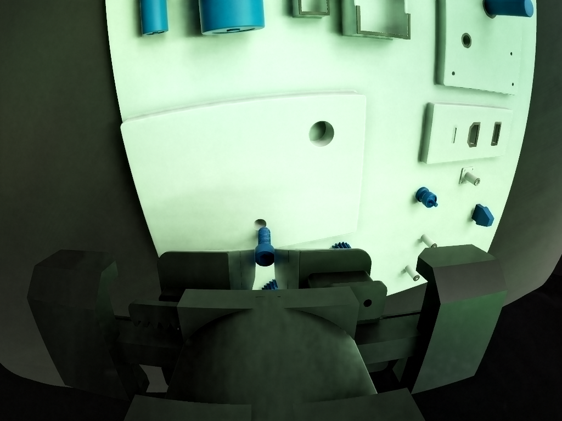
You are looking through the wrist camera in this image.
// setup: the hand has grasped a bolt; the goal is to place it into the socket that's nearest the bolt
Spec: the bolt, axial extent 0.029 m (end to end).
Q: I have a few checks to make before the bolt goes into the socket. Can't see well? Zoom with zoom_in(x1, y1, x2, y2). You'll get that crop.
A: zoom_in(210, 200, 310, 300)
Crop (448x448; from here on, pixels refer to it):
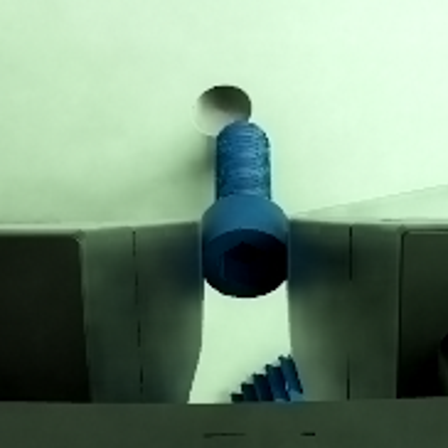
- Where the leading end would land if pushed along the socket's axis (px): (239, 133)
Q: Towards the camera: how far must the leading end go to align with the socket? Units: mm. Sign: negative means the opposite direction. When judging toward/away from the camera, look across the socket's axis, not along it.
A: 5.0
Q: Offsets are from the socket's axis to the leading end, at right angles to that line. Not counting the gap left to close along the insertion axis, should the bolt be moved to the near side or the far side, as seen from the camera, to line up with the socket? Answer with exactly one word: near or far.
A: near
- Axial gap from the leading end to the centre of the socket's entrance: 2.5 mm
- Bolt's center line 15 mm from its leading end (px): (244, 203)
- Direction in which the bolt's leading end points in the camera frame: [-0.06, -0.51, 0.86]
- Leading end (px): (242, 143)
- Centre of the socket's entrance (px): (222, 111)
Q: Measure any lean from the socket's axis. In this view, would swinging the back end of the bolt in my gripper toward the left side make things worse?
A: Yes
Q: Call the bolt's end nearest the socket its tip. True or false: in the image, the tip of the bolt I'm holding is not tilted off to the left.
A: True
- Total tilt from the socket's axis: 10°
